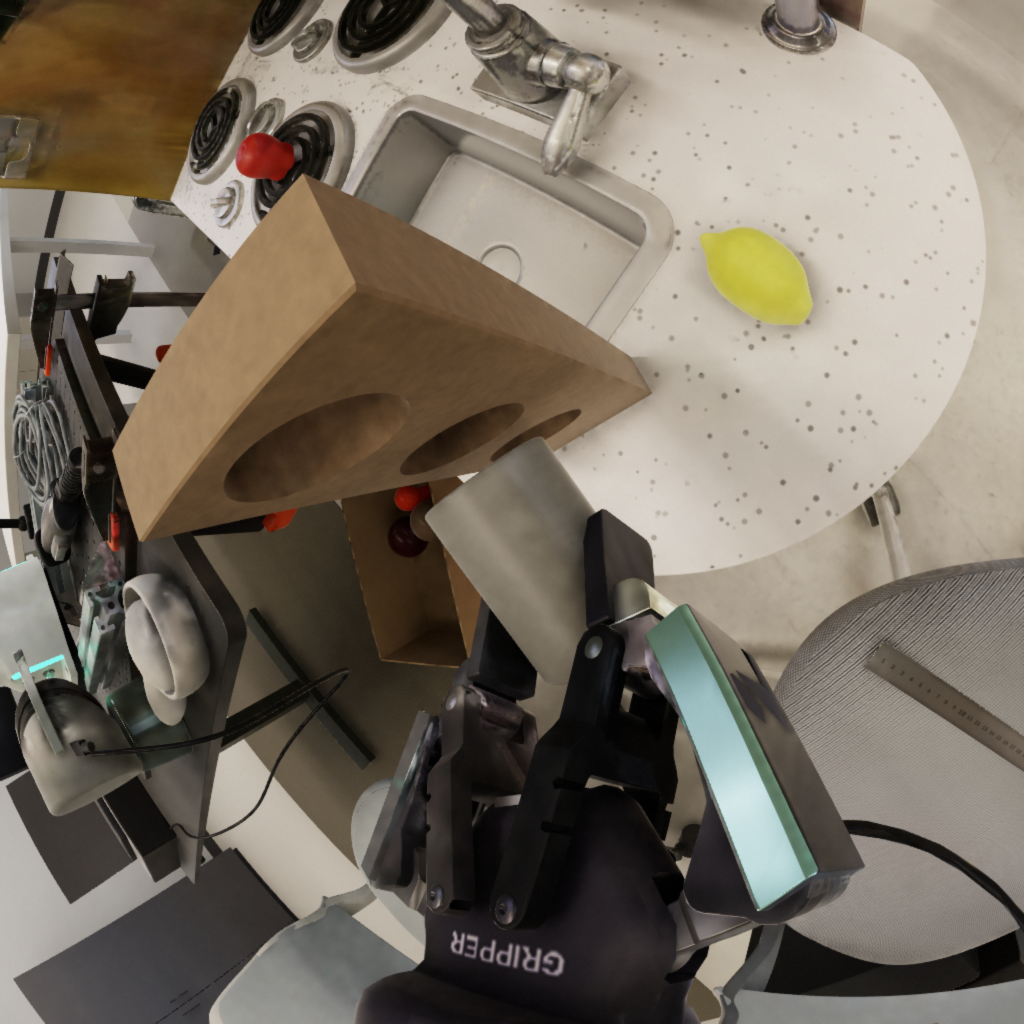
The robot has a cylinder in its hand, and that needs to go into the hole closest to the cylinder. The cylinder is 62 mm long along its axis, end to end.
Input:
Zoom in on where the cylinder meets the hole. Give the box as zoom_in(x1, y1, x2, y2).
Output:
zoom_in(280, 340, 650, 710)
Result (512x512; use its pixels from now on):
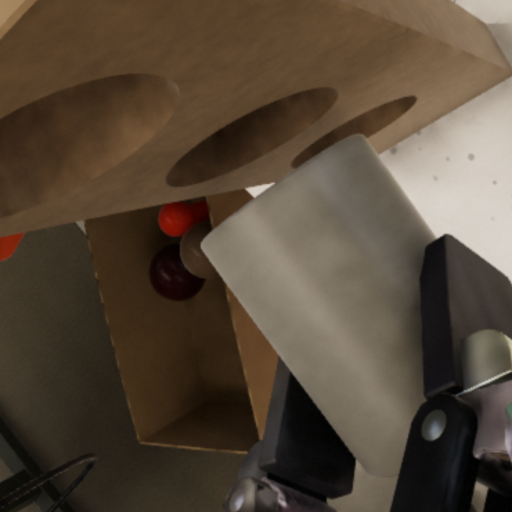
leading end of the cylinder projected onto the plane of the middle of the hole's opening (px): (250, 133)
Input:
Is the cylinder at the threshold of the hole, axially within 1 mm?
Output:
no
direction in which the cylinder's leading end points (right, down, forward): [-0.58, -0.81, -0.01]
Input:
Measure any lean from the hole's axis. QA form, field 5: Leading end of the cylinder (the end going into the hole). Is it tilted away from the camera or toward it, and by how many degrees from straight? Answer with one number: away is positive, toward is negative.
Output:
-4°
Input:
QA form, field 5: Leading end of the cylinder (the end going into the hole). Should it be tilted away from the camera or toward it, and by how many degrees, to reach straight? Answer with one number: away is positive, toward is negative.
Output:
4°
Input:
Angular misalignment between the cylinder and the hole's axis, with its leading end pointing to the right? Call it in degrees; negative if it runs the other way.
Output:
-8
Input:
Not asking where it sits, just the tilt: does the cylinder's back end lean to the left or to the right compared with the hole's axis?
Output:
right
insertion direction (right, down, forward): [-0.47, -0.88, 0.06]
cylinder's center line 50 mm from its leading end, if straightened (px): (388, 394)
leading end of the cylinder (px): (279, 188)
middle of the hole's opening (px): (253, 139)
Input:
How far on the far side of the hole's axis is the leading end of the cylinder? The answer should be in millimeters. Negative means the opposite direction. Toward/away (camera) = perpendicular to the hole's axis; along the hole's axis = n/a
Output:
-6
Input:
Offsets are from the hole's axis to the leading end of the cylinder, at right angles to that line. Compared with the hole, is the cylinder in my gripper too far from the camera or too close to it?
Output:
It's too close to the camera.
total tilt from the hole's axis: 9°
